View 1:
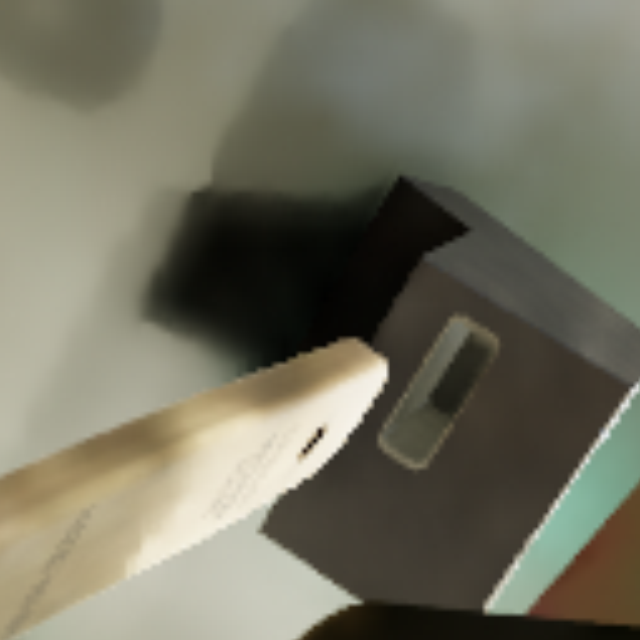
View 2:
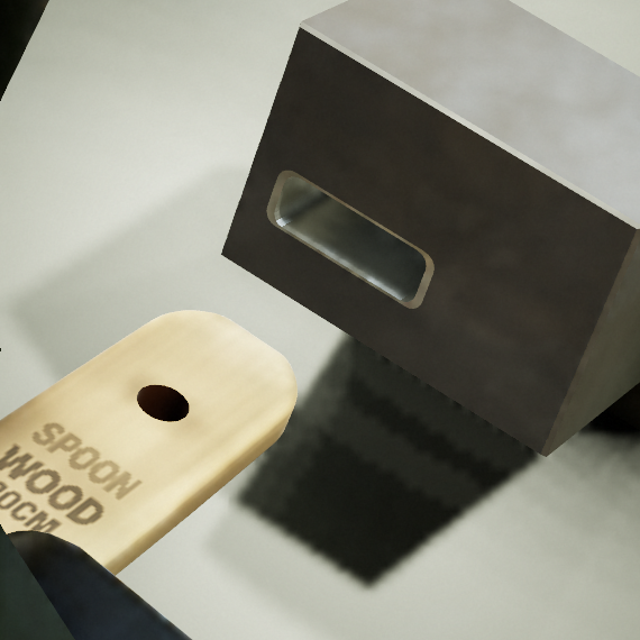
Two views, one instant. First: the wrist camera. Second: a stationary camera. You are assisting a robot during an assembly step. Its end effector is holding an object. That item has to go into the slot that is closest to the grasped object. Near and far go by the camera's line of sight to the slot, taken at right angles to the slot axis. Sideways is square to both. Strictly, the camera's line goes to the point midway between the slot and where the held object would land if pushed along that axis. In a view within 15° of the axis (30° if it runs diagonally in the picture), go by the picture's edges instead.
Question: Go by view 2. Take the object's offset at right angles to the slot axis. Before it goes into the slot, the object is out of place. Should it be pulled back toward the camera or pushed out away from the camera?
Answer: Pulled back
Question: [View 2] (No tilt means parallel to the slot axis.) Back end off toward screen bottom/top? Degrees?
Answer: Toward screen bottom, 3.1°
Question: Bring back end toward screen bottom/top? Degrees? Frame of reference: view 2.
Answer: Toward screen top, 3.1°
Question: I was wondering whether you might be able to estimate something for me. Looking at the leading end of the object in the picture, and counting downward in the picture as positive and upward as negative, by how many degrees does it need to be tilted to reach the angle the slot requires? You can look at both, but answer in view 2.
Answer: +3.1°
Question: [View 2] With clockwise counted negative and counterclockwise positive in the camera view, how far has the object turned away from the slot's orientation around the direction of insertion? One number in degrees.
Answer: -3.3°
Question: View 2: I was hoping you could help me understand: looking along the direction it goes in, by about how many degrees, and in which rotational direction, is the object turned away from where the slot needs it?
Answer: 3.3° clockwise
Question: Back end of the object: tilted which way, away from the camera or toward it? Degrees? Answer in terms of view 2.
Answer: Away from the camera, 2.4°
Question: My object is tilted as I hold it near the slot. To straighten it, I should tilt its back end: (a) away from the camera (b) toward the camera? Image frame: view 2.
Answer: b
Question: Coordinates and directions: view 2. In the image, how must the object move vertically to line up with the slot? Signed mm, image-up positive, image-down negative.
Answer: +6 mm
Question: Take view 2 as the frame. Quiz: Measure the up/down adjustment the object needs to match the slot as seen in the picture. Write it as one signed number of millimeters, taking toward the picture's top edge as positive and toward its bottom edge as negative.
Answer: +6 mm
